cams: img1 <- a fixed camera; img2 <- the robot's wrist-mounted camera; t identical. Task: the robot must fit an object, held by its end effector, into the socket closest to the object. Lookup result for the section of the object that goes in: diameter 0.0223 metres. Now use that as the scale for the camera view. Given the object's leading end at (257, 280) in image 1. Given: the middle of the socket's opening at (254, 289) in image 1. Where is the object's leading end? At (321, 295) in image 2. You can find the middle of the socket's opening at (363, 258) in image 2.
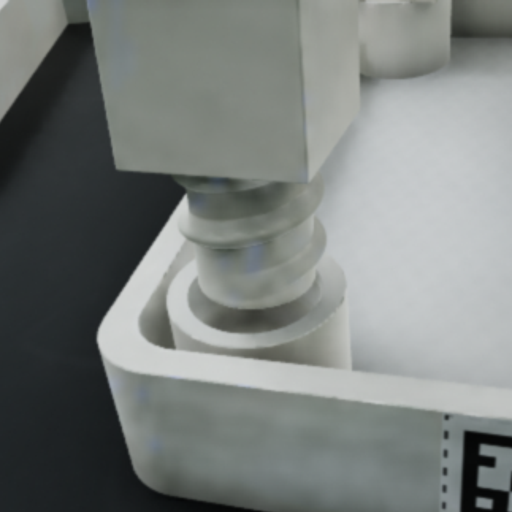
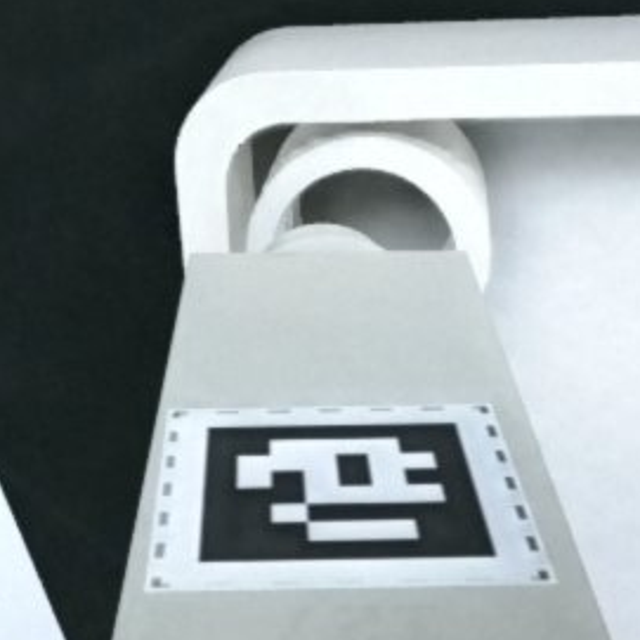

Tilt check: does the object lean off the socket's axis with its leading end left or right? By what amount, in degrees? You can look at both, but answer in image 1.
Left, 2 degrees
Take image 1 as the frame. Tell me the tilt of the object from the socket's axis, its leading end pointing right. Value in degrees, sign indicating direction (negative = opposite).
-2
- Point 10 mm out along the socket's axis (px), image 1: (248, 243)
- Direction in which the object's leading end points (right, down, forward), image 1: [0.08, 0.86, 0.51]
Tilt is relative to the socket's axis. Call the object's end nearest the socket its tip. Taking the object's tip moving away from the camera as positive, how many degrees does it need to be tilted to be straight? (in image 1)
6°
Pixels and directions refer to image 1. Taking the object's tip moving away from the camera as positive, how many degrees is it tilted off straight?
-6°
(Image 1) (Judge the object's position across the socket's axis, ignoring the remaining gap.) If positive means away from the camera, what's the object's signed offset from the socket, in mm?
-5.8 mm
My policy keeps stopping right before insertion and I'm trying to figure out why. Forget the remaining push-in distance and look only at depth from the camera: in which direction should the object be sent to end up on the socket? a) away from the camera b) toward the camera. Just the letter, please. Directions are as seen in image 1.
a
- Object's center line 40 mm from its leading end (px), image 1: (236, 48)
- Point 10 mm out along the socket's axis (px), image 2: (358, 285)
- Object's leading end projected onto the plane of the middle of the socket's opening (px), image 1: (261, 308)
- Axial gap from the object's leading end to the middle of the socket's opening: 6.1 mm
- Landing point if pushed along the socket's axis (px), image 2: (325, 278)
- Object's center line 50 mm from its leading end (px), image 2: (334, 482)
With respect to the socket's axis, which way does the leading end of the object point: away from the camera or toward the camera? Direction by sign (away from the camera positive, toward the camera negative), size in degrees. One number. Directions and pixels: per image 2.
2
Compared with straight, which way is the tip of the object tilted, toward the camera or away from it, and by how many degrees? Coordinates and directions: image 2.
Away from the camera, 2°
